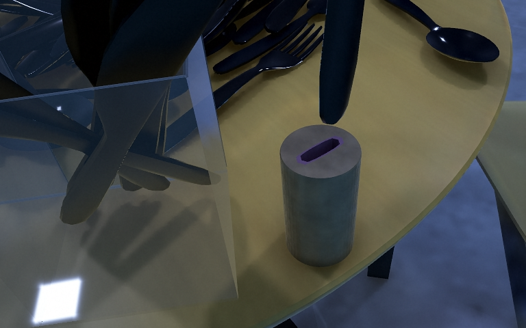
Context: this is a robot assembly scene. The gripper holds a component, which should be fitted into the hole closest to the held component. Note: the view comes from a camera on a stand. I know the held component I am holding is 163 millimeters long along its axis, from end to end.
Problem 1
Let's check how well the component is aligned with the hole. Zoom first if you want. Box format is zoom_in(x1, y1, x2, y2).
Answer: zoom_in(200, 0, 480, 280)
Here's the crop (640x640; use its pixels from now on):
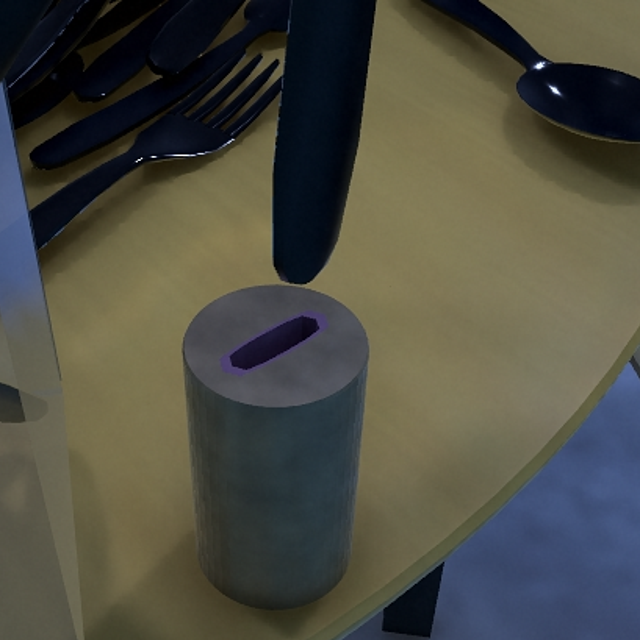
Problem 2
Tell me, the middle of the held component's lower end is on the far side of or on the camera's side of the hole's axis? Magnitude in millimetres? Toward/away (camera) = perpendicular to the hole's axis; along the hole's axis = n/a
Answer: Camera's side, 4 mm
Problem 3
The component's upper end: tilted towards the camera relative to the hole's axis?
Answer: Yes
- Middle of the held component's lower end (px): [303, 276]
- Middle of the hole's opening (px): [274, 342]
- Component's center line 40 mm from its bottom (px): [327, 7]
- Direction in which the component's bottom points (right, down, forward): [0.04, 0.68, 0.73]
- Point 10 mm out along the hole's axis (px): [275, 290]
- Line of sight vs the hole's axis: 48 degrees
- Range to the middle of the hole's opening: 16.6 cm
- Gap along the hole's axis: 16 mm
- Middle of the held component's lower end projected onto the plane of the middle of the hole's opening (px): [300, 360]
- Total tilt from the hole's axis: 4 degrees
